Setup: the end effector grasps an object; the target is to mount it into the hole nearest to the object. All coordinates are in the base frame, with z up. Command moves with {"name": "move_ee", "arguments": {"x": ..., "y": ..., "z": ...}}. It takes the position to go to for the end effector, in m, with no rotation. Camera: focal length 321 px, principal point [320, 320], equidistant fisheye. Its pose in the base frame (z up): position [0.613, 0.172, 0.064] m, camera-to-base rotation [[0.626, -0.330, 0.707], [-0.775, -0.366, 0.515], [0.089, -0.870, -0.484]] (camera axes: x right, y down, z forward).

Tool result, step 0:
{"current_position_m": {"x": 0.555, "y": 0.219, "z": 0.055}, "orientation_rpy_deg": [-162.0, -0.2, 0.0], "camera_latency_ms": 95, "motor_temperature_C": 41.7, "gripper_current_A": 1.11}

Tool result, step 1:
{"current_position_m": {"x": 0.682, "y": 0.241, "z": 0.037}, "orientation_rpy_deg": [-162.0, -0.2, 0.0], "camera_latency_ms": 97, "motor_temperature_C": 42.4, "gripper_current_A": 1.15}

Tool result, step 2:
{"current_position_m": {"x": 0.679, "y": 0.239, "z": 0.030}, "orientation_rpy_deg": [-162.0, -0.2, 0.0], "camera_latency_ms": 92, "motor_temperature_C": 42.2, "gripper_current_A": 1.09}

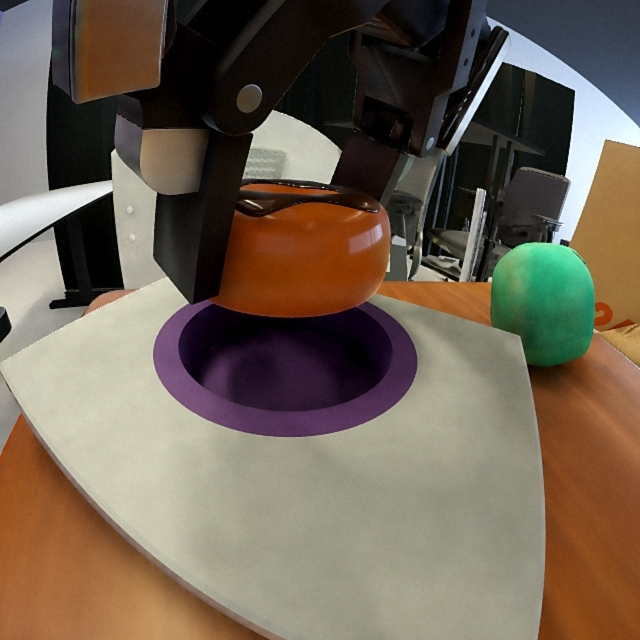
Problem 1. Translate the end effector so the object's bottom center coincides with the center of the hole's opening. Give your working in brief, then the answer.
Now at {"x": 0.679, "y": 0.239, "z": 0.030}
Move by {"x": -0.008, "y": -0.010, "z": -0.013}
x: 0.679 - 0.008 = 0.671
y: 0.239 - 0.010 = 0.229
z: 0.030 - 0.013 = 0.017
=> {"name": "move_ee", "arguments": {"x": 0.671, "y": 0.229, "z": 0.017}}

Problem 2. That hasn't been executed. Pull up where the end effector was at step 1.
{"x": 0.682, "y": 0.241, "z": 0.037}

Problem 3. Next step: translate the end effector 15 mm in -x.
{"name": "move_ee", "arguments": {"x": 0.664, "y": 0.239, "z": 0.030}}
